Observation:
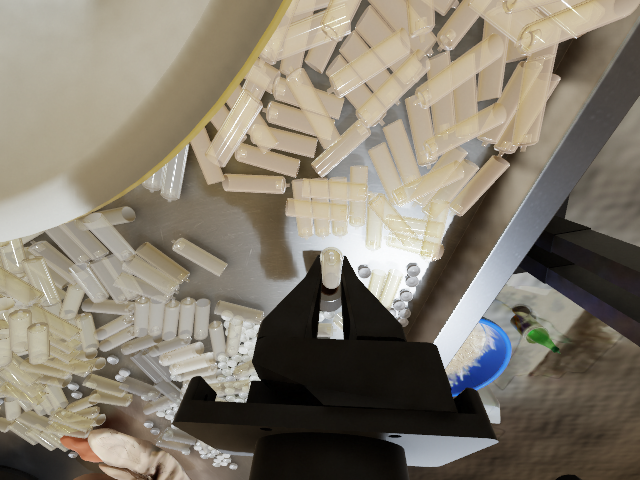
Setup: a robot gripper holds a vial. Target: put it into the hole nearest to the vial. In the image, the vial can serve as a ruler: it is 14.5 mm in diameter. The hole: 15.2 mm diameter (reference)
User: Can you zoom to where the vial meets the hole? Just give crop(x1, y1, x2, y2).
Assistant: crop(270, 210, 380, 320)
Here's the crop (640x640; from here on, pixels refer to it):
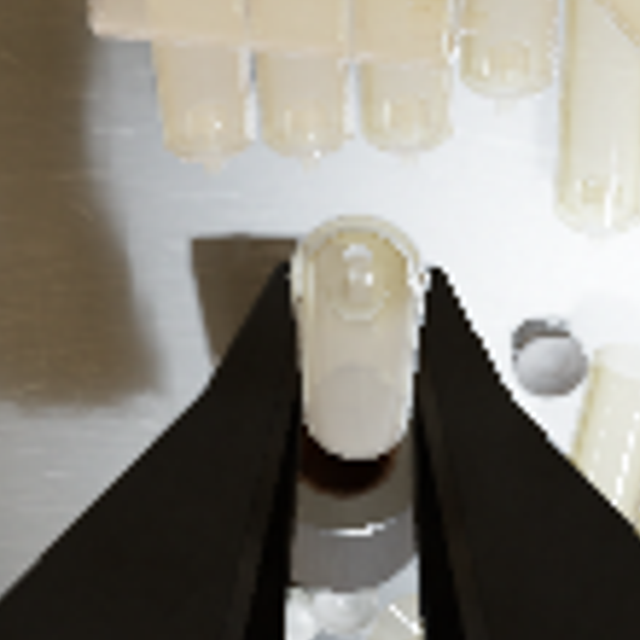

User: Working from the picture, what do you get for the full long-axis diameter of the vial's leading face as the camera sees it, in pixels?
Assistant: 106 px

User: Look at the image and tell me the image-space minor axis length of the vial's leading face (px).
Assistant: 101 px

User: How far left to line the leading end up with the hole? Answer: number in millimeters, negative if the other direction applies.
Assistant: 1.9

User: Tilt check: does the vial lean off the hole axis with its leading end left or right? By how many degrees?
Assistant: right, 0.6°

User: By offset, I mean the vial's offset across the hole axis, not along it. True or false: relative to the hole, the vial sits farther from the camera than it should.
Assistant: False

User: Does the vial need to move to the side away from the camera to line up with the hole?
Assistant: Yes

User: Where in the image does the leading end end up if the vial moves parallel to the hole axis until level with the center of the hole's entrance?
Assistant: (353, 487)

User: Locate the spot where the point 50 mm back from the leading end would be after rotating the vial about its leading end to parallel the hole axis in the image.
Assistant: (366, 162)

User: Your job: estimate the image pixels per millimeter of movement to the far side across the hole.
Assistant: 5.8

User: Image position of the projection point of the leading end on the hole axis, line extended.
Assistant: (344, 366)

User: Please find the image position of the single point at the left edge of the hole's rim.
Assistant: (292, 446)

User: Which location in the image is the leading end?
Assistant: (356, 407)

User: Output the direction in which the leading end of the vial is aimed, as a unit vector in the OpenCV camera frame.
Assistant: [0.04, 0.44, 0.90]

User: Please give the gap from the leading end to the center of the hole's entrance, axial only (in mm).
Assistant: 22.3 mm

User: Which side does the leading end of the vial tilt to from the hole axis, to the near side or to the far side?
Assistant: far side

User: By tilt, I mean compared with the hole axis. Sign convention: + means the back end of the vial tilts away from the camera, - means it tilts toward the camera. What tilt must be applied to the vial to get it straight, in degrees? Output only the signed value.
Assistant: +15.5

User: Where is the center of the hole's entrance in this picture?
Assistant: (342, 448)

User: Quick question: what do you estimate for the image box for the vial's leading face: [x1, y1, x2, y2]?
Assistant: [304, 357, 409, 459]
